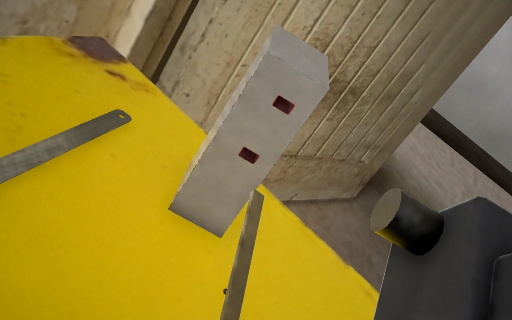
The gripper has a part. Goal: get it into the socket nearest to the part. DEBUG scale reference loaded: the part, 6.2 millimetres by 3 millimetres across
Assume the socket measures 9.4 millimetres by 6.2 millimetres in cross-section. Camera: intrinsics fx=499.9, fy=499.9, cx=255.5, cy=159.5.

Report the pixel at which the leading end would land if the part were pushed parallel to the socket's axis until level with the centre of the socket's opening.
x=265, y=157
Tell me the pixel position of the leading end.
x=257, y=193
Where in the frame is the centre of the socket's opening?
x=248, y=155
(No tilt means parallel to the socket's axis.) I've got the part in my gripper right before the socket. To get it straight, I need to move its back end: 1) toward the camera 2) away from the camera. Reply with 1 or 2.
1
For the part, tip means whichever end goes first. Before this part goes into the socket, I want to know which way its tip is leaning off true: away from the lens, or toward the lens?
Toward the lens
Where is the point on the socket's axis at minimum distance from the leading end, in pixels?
x=239, y=191
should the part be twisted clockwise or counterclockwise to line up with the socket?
counterclockwise
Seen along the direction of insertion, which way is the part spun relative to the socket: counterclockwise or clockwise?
It's spun clockwise.
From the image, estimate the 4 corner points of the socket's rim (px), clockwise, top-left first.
x=244, y=146, x=259, y=155, x=253, y=164, x=238, y=155
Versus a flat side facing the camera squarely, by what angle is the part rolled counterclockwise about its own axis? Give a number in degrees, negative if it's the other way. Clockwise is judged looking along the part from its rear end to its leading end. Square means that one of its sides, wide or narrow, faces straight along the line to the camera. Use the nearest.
-29
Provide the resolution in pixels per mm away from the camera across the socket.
1.7
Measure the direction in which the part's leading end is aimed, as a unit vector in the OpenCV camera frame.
[0.14, -0.54, 0.83]
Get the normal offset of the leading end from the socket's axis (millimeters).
8.6 mm
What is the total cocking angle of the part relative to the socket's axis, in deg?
5 degrees
